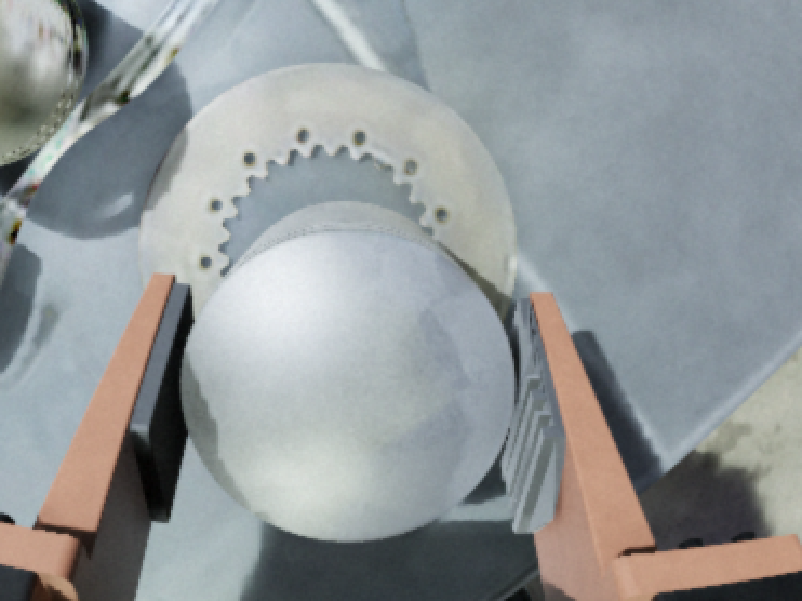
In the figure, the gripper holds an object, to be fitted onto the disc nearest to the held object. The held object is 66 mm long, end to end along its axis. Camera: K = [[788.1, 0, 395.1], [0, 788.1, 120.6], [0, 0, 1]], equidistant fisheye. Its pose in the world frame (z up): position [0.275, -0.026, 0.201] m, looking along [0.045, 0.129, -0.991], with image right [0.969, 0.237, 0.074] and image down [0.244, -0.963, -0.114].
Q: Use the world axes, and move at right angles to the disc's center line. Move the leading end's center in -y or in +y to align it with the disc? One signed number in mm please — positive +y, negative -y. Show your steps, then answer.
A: Move right ≈ -4.5 mm, along [0.97, 0.24, 0.00]
Move down in the image ≈ -15.2 mm, along [0.24, -0.97, 0.00]
y: -4.5 × 0.24 + -15.2 × -0.97 = 13.7 mm
So: 13.7
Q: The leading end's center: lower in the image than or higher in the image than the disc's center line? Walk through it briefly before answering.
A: Leading end at (345, 318), disc at (327, 253)
Gap along the axis ≈ 8.3 mm
Pushed straight on, it lands at (345, 313)
Its miss has a component of 60.1 px down in the image
Scale that way ≈ 3.94 px/mm
Offset = 60.1 / 3.94 = 15.3 mm
So: lower
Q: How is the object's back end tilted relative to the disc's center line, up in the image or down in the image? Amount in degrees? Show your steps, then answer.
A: Leading end at (345, 318)
50 mm back along its center line: (347, 378)
If it were straight, that would be at (349, 355)
The difference has a component of 23.0 px down in the image
At about 5.41 px/mm, that's 23.0 / 5.41 = 4.3 mm
Its back end leans asin(4.3 / 50) = 5° that way, so its leading end points up in the image
So: 5° down
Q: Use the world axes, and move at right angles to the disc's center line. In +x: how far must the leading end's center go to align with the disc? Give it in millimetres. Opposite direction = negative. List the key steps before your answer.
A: Move right ≈ -4.5 mm, along [0.97, 0.24, 0.00]
Move down in the image ≈ -15.2 mm, along [0.24, -0.97, 0.00]
x: -4.5 × 0.97 + -15.2 × 0.24 = -8.0 mm
So: -8.0
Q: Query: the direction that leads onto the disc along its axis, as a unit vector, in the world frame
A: [0.00, 0.00, -1.00]
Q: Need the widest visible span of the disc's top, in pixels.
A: 380
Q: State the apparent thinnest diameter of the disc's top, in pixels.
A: 374
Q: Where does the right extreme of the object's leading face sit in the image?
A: (463, 316)
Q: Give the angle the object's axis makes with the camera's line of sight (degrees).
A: 13
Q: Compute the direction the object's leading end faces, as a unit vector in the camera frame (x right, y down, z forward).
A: [-0.07, 0.03, 1.00]
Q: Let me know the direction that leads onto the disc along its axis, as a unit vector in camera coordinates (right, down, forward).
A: [-0.07, 0.11, 0.99]
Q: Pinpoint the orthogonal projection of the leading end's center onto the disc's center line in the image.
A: (326, 255)
